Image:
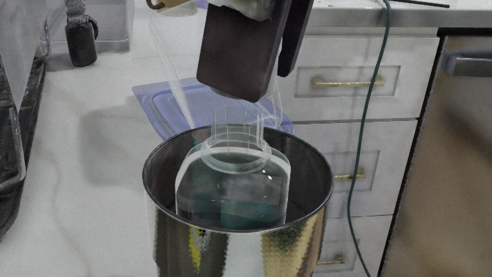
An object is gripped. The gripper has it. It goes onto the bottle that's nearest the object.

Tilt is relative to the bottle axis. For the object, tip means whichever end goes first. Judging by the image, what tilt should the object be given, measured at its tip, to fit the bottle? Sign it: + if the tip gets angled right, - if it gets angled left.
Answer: 2°
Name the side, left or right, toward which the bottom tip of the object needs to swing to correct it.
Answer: right
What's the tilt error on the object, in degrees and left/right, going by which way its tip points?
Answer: 2° left
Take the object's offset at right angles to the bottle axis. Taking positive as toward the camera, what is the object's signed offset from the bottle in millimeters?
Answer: -11.0 mm
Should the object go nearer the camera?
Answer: Yes
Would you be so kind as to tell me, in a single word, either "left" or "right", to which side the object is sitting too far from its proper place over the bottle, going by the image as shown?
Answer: right
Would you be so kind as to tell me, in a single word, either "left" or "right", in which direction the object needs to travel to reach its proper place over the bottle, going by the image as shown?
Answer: left
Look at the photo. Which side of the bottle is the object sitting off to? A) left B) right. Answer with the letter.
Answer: B
